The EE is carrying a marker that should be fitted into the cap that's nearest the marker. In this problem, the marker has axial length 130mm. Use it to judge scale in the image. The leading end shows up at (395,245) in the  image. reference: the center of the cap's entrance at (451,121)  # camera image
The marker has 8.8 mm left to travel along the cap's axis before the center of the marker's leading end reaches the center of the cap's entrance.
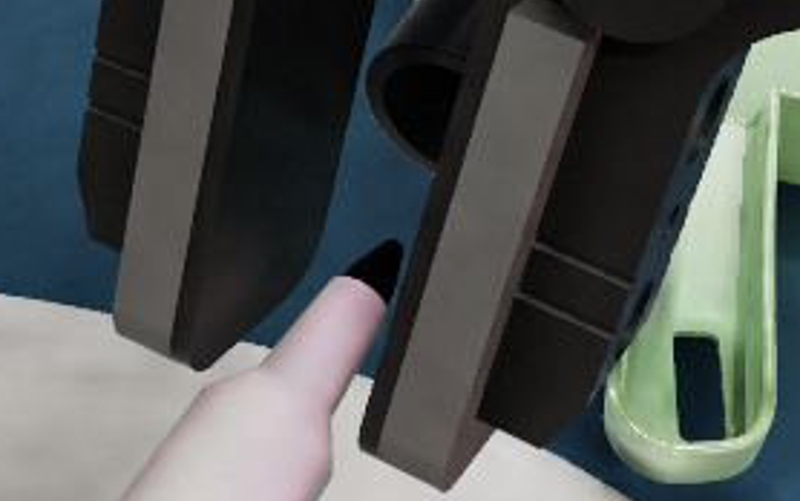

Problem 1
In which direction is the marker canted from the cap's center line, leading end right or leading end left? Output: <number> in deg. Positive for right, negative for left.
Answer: 1
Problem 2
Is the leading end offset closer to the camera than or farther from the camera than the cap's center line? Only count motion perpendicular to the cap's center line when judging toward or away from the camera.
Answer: farther
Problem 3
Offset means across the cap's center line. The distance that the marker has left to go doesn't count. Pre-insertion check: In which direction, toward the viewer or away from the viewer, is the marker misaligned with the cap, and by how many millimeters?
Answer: Away from the viewer, 6 mm
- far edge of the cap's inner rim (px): (427,158)
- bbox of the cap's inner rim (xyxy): [382, 63, 522, 178]
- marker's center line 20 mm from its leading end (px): (264,436)
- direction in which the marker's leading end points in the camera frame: [0.51, -0.67, 0.54]
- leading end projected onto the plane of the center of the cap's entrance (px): (445,169)
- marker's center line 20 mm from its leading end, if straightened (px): (267,440)
